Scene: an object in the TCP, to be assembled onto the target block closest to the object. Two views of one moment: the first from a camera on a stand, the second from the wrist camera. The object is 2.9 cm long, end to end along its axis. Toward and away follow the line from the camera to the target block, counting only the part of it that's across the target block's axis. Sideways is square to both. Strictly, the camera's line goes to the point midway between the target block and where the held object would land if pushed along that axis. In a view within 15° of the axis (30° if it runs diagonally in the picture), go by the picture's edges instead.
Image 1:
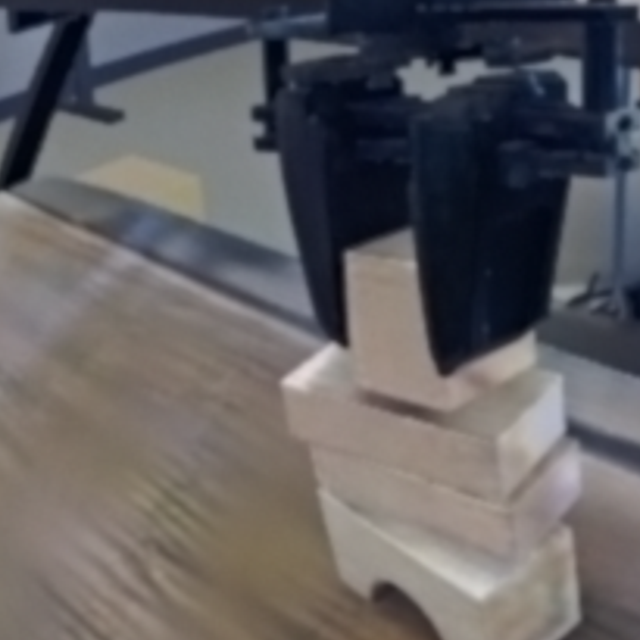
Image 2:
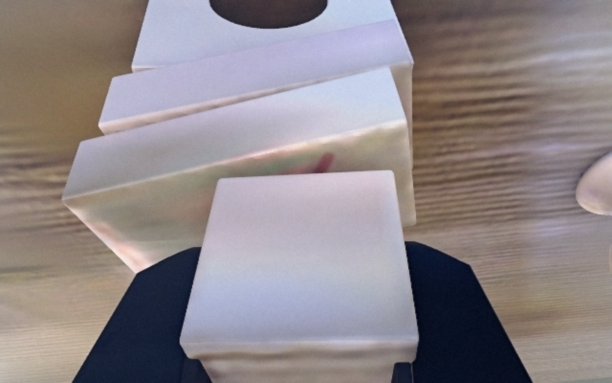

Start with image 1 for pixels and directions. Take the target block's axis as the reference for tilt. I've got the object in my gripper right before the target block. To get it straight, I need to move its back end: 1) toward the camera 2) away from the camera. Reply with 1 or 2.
1
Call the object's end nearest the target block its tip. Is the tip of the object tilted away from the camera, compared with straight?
No
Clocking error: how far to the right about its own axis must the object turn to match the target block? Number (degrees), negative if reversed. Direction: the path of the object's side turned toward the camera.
8
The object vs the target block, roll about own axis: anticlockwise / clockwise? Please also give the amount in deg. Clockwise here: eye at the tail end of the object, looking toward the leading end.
8° clockwise
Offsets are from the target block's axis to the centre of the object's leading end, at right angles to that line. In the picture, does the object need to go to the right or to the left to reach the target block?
It needs to go to the left.
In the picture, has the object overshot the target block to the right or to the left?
It has overshot to the right.
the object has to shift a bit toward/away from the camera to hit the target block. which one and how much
away, 8.3 mm
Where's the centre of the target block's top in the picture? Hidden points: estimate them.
(416, 377)
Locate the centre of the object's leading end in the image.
(445, 375)
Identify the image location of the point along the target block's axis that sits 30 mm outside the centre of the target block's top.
(403, 249)
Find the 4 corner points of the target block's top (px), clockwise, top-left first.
(279, 381), (355, 324), (563, 374), (495, 443)
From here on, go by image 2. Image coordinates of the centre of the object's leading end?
(310, 229)
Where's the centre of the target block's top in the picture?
(252, 214)
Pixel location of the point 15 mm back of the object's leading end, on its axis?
(308, 302)
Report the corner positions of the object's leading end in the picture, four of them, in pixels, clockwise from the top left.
(215, 176), (393, 167), (388, 273), (247, 277)
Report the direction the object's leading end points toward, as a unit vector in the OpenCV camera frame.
[0.03, -0.70, 0.71]
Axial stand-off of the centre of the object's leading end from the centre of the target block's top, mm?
4.1 mm
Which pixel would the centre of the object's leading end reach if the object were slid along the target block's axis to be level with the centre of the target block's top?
(308, 211)
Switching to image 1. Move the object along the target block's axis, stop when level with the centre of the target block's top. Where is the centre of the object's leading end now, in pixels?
(447, 392)
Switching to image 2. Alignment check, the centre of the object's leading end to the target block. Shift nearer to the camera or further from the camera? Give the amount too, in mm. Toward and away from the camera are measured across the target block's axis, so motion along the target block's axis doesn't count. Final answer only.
0.0 mm
